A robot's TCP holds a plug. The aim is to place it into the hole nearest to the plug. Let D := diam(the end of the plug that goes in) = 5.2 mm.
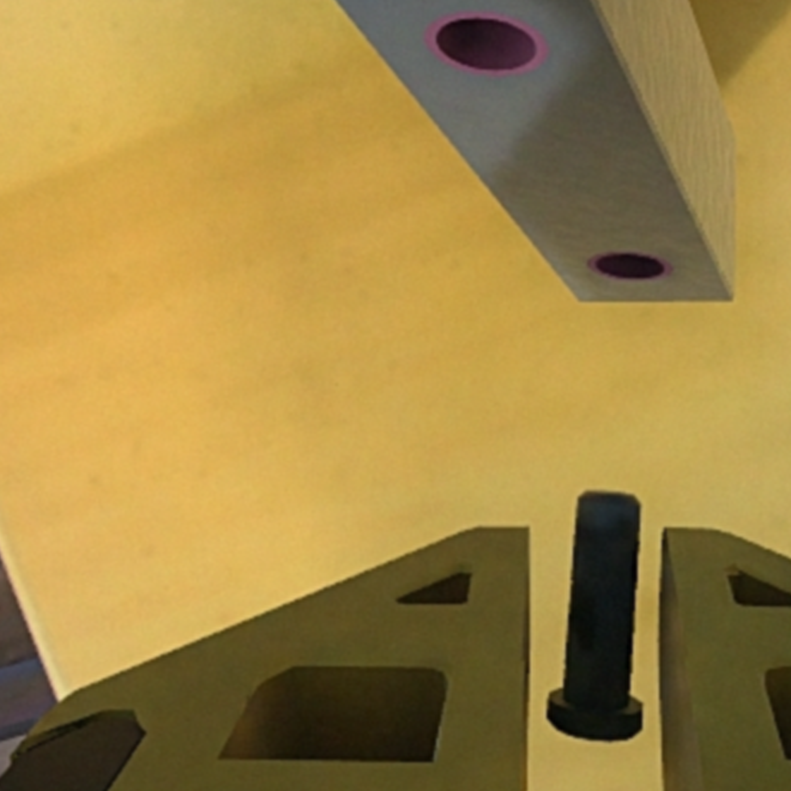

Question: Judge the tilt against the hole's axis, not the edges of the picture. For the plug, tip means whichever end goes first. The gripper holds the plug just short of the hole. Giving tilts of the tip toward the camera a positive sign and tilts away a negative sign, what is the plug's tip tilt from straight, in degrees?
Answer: +14.4°
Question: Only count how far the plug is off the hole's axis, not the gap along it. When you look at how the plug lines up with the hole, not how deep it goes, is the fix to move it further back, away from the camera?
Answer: Yes
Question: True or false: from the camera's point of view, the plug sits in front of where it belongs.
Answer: True
